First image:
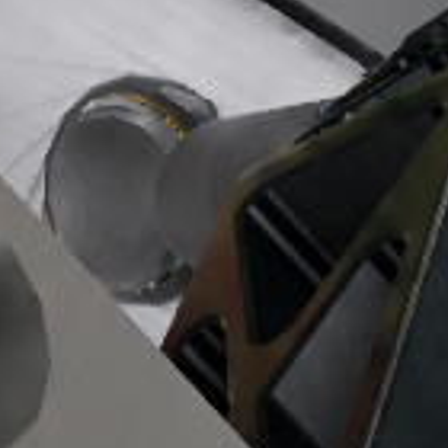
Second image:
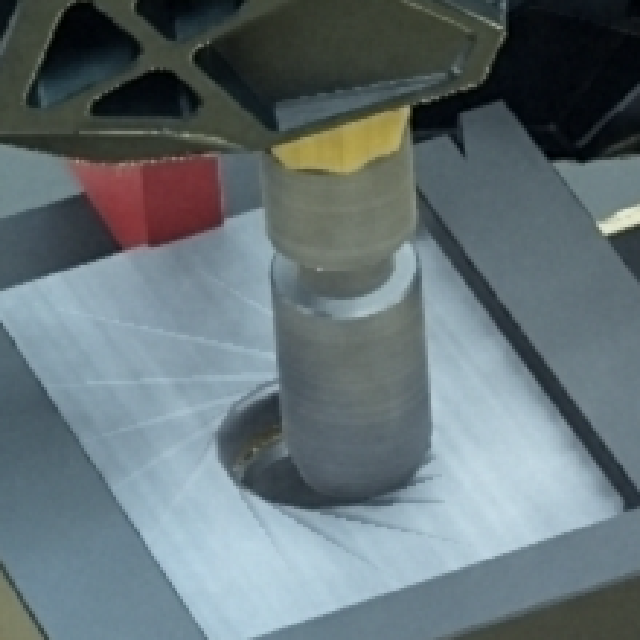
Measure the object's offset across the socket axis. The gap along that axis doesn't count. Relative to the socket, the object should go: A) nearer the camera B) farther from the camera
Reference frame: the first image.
A
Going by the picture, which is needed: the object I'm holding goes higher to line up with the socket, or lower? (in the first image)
higher
